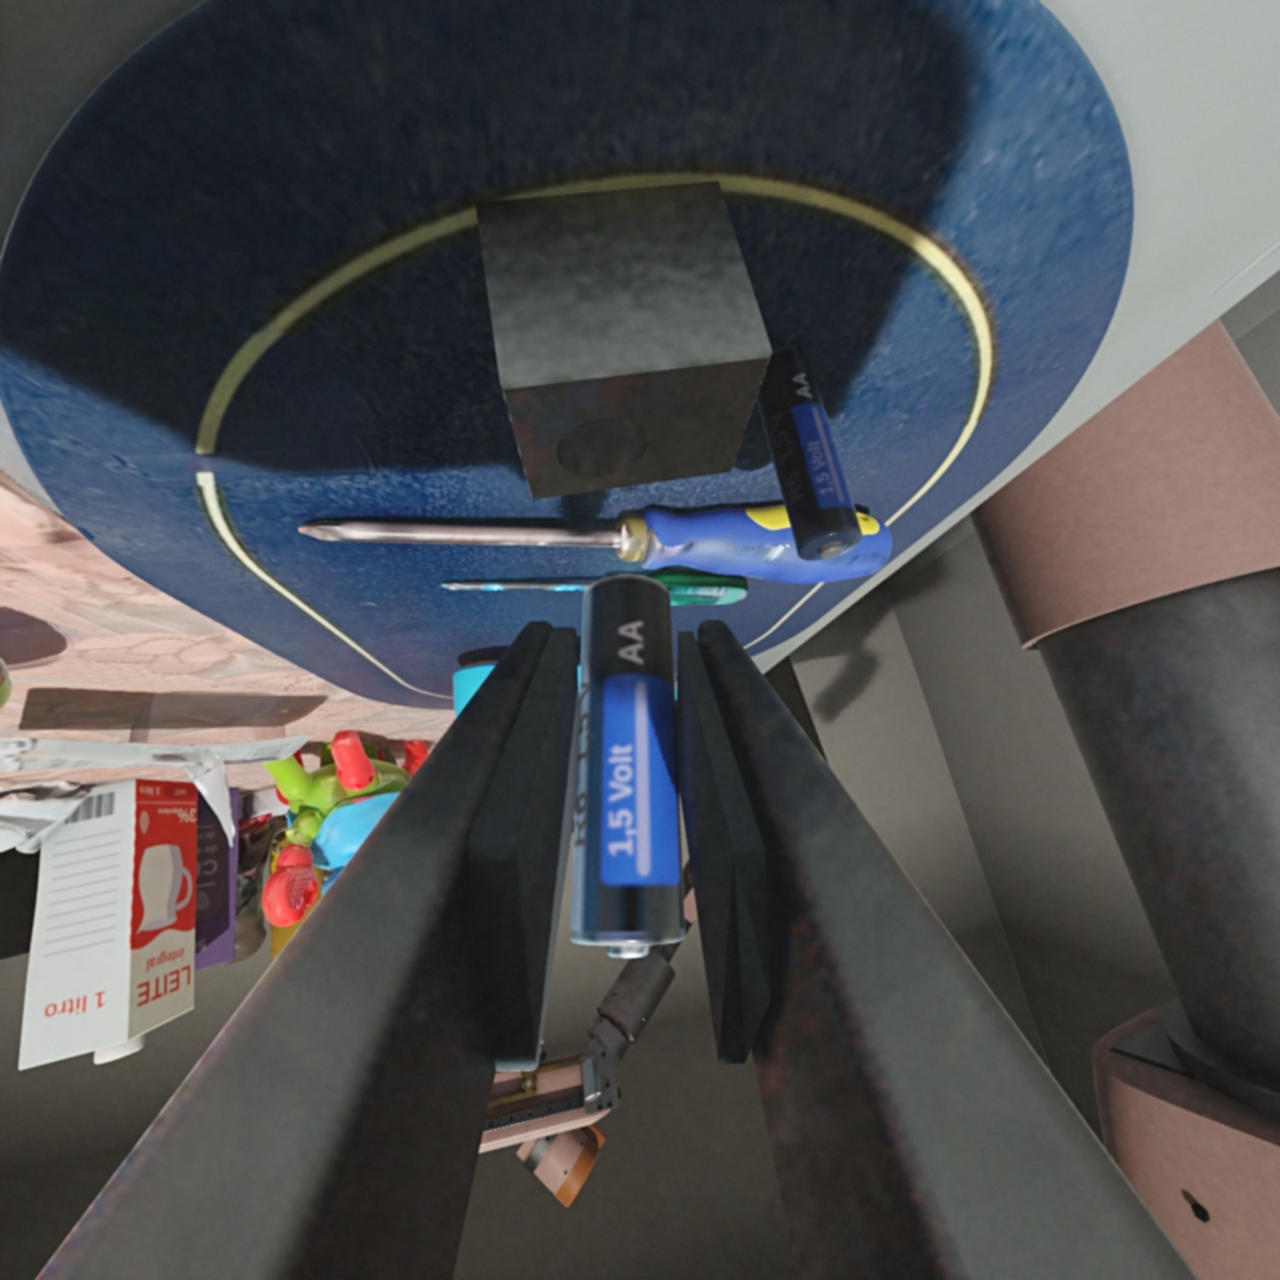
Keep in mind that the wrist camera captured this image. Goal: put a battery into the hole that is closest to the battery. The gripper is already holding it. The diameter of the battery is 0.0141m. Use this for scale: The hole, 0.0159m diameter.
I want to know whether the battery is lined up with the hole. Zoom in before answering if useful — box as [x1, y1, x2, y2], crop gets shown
[330, 400, 970, 1040]
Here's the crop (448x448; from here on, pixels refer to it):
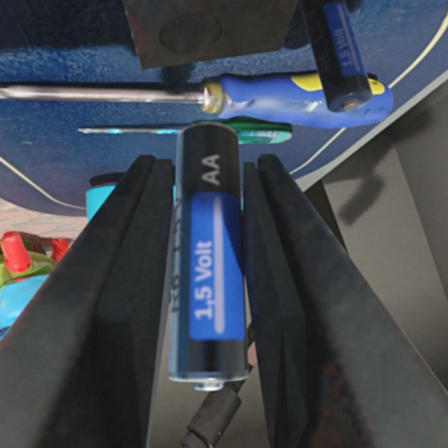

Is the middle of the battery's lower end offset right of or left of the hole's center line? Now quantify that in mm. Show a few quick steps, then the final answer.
Leading end at (207, 136), hole at (190, 34)
Gap along the axis ≈ 26.5 mm
Pushed straight in, it lands at (189, 38)
Its miss has a component of 2.5 px left
Scale that way ≈ 4.05 px/mm
Offset = 2.5 / 4.05 = 0.6 mm
Answer: 0.6 mm left

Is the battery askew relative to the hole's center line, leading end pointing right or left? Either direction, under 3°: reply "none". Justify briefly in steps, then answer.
Leading end at (207, 136)
50 mm back along its center line: (208, 386)
If it were straight, that would be at (253, 374)
The difference has a component of 43.7 px left
At about 5.45 px/mm, that's 43.7 / 5.45 = 8.0 mm
Its rear end leans asin(8.0 / 50) = 9° that way, so its leading end points right
Answer: Right

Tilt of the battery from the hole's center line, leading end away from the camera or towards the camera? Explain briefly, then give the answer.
If it were straight, the battery would be seen about 69° from end-on
It's seen about 60° from end-on
Its rear end leans 69 - 60 = 9° towards the camera, so its leading end points away from the camera
Answer: Away

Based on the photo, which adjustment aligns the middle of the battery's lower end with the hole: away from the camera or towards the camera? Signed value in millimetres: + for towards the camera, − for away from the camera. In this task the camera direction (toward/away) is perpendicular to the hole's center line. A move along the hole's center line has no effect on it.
+1.5

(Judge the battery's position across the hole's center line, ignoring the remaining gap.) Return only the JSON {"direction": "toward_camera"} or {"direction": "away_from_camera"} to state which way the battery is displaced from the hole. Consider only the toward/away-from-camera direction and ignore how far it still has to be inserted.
{"direction": "away_from_camera"}

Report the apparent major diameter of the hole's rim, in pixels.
65

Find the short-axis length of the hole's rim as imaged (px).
40

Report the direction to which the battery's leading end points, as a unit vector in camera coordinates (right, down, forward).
[-0.01, -0.90, 0.43]
